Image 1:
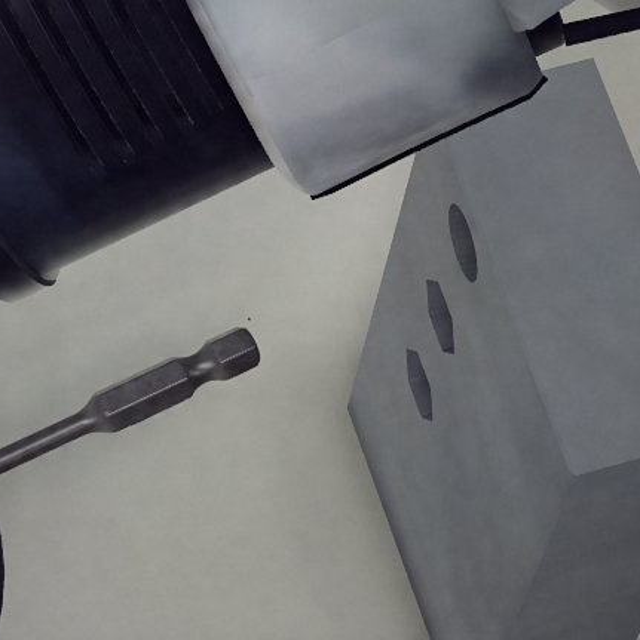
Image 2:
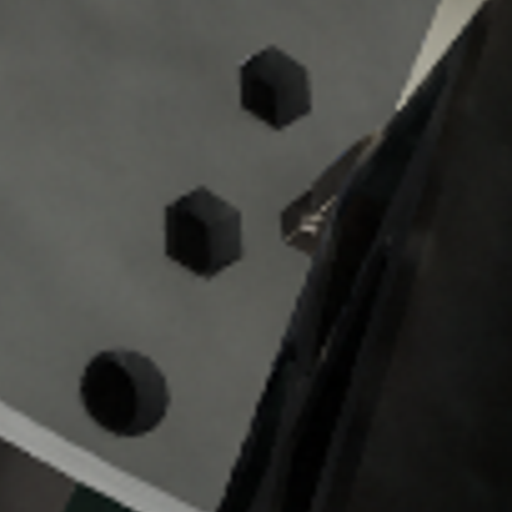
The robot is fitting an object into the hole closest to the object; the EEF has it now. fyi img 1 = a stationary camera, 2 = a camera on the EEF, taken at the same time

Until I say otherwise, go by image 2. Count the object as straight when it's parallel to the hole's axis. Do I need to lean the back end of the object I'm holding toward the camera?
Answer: No.
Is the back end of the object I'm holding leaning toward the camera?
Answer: Yes.
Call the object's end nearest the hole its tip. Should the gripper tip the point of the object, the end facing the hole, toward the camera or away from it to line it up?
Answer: Toward the camera
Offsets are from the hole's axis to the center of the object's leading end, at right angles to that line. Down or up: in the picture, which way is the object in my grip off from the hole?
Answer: down
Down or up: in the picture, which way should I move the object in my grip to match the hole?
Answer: up
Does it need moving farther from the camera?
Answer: Yes.
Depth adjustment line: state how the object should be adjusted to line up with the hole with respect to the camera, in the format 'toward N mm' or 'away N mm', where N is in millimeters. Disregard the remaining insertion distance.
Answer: away 2 mm
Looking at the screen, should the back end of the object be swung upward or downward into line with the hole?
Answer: downward
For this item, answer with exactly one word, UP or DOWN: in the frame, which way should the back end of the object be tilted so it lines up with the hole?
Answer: DOWN
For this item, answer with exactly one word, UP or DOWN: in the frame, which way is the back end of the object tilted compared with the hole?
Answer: UP
